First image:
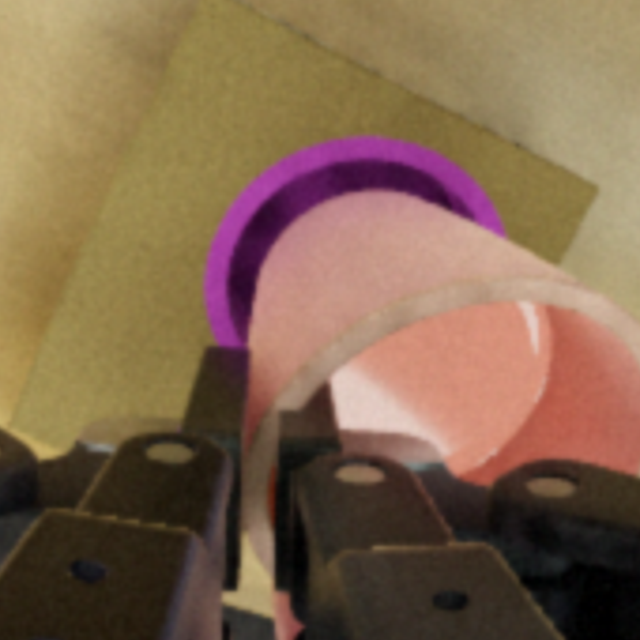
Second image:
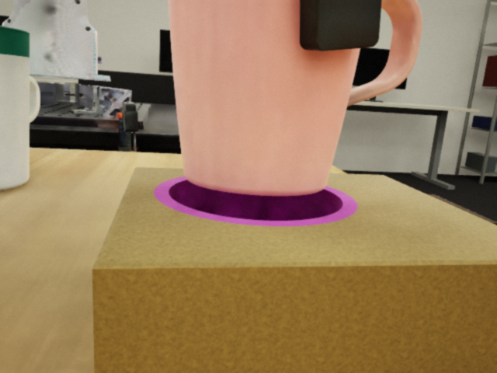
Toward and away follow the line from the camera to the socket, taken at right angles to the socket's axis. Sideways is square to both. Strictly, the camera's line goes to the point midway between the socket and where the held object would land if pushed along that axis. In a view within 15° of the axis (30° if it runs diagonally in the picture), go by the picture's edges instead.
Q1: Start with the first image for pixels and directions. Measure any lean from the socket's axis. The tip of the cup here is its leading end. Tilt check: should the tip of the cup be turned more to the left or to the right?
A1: right
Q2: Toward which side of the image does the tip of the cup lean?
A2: Left
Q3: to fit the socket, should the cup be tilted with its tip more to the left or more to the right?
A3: right
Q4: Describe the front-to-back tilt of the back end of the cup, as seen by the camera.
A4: Leaning away from the camera
